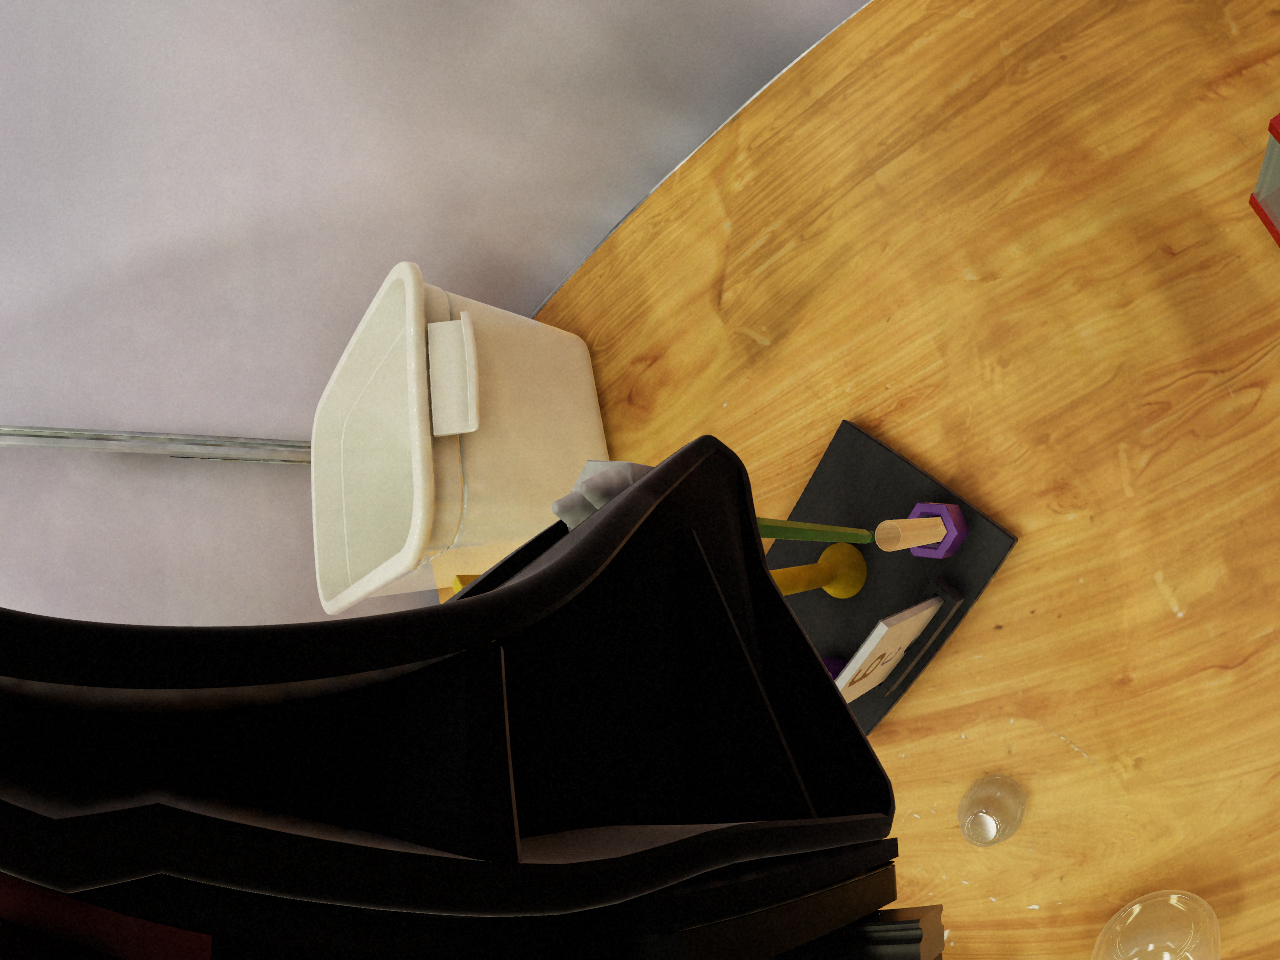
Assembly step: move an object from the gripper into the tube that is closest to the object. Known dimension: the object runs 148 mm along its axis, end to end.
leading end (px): (870, 536)
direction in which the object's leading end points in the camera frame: [0.67, 0.11, 0.73]
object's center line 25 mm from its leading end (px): (846, 534)
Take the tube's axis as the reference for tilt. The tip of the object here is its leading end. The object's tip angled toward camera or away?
away
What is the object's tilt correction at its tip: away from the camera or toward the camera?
The tip needs 5° toward the camera.
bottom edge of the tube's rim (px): (889, 549)
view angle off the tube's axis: 22°
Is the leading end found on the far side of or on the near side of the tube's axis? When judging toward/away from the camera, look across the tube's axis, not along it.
far side
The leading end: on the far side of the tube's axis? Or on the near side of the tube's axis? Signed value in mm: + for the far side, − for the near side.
1.6
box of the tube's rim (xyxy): [876, 522, 900, 548]
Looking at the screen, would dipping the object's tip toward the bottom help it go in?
No
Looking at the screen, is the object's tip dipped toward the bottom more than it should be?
Yes
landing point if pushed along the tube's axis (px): (885, 535)
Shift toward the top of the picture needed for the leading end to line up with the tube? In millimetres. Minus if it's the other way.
-0.4
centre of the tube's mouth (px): (888, 535)
